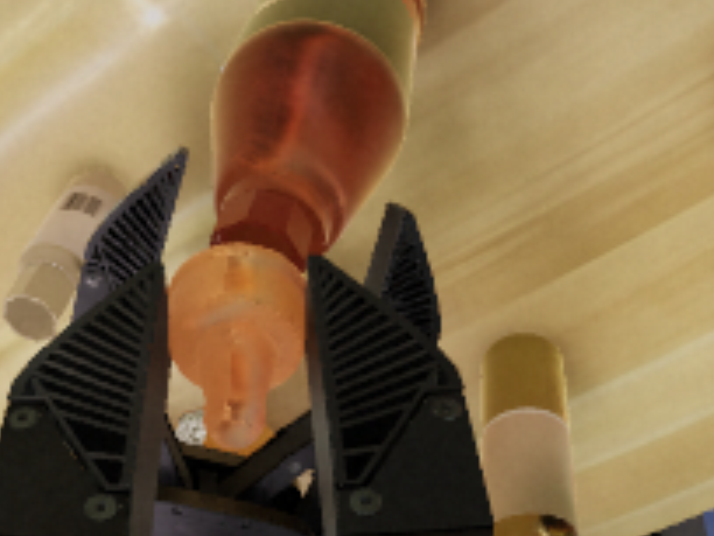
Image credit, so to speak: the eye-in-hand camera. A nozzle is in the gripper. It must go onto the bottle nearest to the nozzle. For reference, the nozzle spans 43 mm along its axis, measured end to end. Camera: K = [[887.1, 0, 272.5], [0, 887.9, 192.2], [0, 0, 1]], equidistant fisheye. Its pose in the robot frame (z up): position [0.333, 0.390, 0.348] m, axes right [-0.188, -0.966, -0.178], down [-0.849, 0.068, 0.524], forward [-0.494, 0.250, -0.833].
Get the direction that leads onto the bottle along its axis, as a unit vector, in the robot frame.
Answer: [0.00, 0.00, -1.00]
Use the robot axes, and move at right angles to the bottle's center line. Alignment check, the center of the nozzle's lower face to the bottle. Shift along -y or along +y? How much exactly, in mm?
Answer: +y, 0.4 mm
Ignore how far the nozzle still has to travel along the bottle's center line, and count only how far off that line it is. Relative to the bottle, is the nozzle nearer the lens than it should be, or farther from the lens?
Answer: Nearer
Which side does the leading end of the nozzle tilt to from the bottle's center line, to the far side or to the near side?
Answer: Far side
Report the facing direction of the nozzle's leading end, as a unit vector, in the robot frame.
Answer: [0.01, 0.20, -0.98]
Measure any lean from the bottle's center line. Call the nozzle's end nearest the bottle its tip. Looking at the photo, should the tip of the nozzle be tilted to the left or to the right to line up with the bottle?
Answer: To the right.
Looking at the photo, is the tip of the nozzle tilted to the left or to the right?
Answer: To the left.
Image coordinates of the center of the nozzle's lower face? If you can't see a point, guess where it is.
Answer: (238, 301)
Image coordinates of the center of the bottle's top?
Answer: (254, 261)
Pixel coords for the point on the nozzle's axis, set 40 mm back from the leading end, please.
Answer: (235, 429)
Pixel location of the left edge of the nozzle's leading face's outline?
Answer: (167, 285)
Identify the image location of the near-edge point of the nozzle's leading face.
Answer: (256, 243)
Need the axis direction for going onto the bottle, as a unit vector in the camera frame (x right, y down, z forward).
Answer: [0.18, -0.52, 0.83]
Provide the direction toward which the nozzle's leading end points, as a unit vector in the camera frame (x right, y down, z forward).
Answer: [-0.02, -0.51, 0.86]
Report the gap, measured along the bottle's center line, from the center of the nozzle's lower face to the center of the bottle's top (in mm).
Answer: 18.3 mm
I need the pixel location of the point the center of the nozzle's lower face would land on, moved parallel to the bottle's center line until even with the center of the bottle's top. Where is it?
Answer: (254, 254)
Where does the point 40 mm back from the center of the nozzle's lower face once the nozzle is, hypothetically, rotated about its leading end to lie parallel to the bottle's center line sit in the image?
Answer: (194, 430)
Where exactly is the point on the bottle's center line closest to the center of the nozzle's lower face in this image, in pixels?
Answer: (238, 309)
